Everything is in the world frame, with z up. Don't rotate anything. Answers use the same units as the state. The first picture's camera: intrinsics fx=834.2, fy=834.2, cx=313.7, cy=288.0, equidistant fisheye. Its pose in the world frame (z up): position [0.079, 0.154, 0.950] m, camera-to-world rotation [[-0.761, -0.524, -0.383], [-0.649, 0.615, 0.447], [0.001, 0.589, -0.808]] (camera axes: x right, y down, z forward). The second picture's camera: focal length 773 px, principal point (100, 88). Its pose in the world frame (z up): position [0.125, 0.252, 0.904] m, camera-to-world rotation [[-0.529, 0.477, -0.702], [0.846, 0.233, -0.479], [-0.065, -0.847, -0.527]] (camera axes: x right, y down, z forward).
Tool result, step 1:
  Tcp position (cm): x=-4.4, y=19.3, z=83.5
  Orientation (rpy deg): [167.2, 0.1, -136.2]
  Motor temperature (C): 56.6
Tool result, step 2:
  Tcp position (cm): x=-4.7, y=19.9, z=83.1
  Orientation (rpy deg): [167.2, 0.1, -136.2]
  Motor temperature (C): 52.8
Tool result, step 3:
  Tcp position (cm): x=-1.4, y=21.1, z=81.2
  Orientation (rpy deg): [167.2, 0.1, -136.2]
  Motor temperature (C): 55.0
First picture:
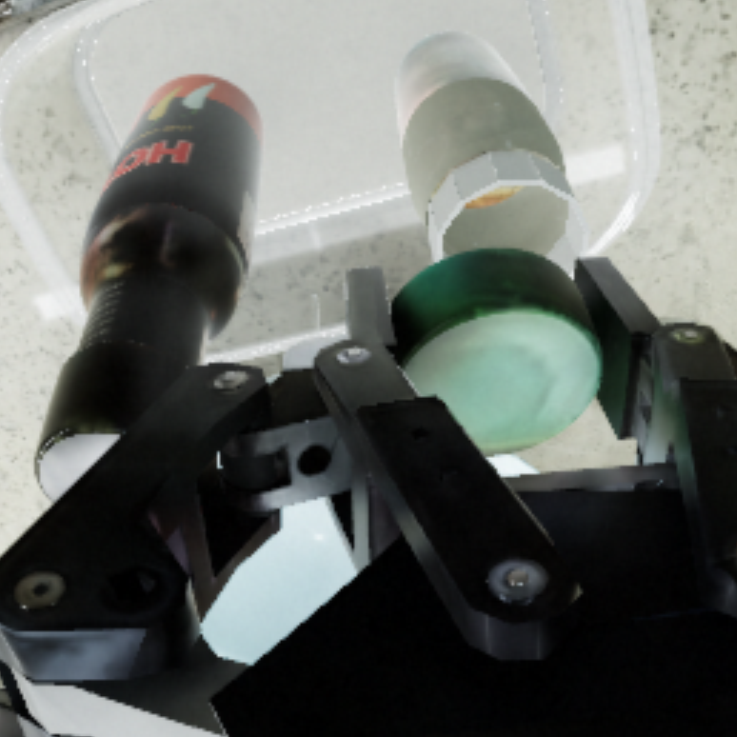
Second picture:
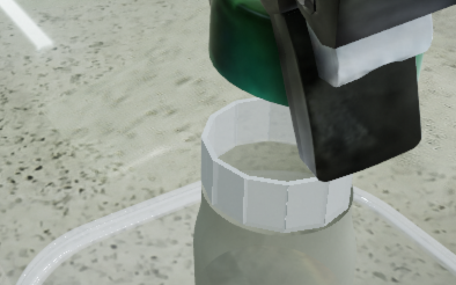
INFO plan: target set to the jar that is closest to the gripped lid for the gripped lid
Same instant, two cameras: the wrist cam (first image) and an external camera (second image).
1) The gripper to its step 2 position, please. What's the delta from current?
x=-3.3, y=-1.2, z=1.9
